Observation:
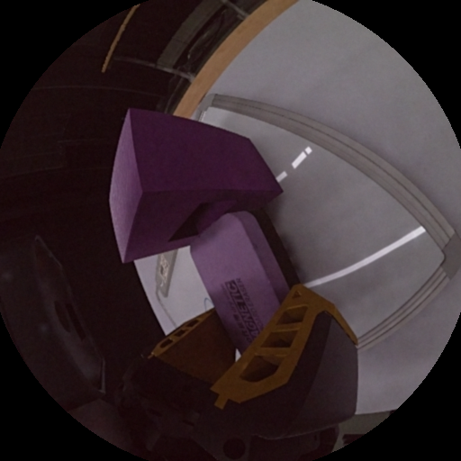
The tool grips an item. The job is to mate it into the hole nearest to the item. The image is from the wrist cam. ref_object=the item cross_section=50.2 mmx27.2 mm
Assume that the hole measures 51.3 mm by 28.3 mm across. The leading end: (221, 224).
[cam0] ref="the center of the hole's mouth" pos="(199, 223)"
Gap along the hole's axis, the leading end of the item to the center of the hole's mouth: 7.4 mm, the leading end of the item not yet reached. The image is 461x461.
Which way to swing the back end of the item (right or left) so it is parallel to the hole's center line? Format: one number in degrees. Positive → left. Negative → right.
0

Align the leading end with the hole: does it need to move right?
no

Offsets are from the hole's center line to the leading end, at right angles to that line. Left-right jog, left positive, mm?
12.2 mm

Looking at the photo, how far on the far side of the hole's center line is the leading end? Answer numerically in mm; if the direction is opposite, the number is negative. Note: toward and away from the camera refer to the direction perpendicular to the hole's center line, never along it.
-2.4

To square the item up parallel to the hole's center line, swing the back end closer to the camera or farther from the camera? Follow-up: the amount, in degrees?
0 degrees

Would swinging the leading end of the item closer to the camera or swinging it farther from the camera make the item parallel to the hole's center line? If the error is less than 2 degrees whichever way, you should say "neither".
neither
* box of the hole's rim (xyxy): [167, 200, 239, 242]
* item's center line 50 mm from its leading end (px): (256, 298)
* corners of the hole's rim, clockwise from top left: (200, 202), (239, 200), (198, 235), (167, 242)
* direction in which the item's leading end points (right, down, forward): [-0.42, -0.89, 0.18]
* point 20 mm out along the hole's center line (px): (211, 251)
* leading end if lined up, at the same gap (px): (203, 233)
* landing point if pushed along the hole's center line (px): (216, 214)
